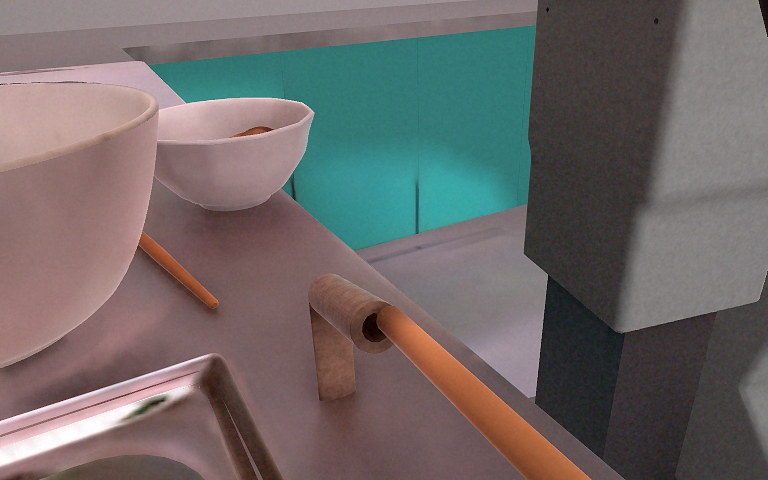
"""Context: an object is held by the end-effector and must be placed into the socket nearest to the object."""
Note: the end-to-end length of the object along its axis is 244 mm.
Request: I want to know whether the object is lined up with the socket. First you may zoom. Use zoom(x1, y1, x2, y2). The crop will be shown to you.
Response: zoom(330, 250, 450, 370)
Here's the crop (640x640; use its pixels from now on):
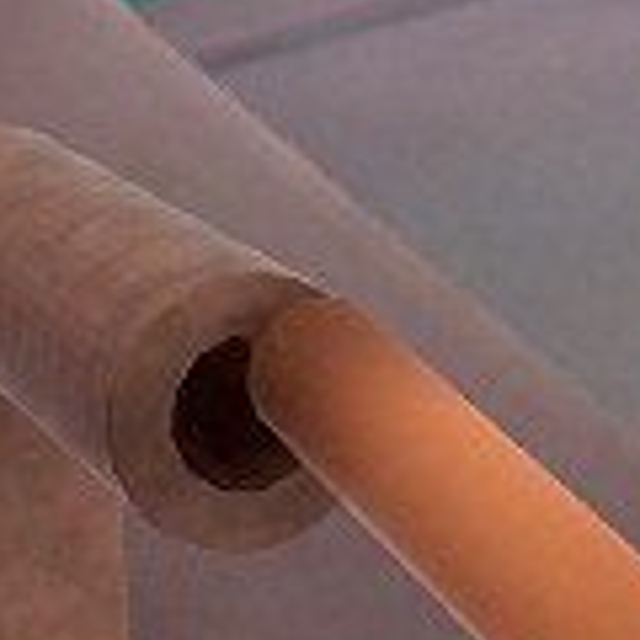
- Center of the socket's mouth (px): (248, 413)
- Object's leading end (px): (305, 356)
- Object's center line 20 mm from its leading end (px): (496, 538)
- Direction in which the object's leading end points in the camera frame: [-0.40, -0.27, 0.88]
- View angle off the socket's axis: 24.4 deg
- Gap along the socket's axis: 1 mm
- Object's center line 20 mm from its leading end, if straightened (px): (475, 461)
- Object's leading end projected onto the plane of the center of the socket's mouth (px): (296, 350)

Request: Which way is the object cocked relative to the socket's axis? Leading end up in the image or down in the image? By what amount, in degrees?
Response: Up, 10.2 deg

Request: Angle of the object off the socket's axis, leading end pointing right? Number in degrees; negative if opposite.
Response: -3.3

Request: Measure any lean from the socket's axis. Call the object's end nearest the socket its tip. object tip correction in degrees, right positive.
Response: 3.3

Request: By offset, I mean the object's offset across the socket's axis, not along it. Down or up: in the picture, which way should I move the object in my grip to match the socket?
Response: down

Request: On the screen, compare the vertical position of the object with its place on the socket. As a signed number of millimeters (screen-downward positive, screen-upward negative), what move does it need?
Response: +3 mm
